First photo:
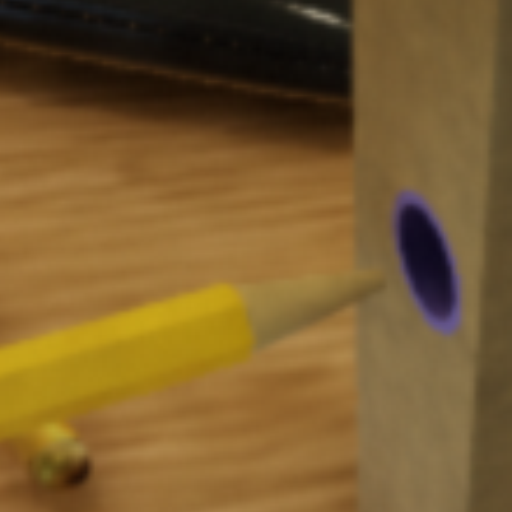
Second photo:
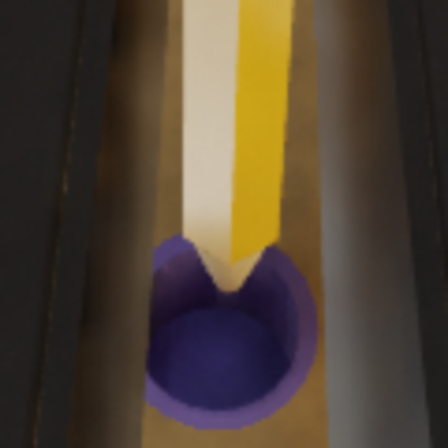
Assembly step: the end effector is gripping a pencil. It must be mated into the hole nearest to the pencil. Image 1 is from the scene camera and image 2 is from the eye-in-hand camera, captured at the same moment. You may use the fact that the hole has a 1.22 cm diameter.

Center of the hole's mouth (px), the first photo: (426, 262)
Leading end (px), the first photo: (382, 277)
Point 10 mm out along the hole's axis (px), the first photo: (331, 292)
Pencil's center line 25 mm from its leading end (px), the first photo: (126, 355)
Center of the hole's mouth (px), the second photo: (216, 326)
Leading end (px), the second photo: (228, 277)
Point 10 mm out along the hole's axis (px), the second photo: (217, 280)
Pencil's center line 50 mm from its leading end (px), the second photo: (237, 28)
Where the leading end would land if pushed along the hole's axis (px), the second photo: (228, 295)
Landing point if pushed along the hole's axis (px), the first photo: (418, 266)
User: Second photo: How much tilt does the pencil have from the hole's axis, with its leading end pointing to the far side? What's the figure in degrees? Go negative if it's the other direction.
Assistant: 2
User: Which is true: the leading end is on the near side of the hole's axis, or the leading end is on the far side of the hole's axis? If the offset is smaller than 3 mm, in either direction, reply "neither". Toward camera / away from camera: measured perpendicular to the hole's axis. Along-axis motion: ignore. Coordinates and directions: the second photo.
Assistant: neither
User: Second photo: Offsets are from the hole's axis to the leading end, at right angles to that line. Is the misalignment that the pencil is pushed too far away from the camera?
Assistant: Yes
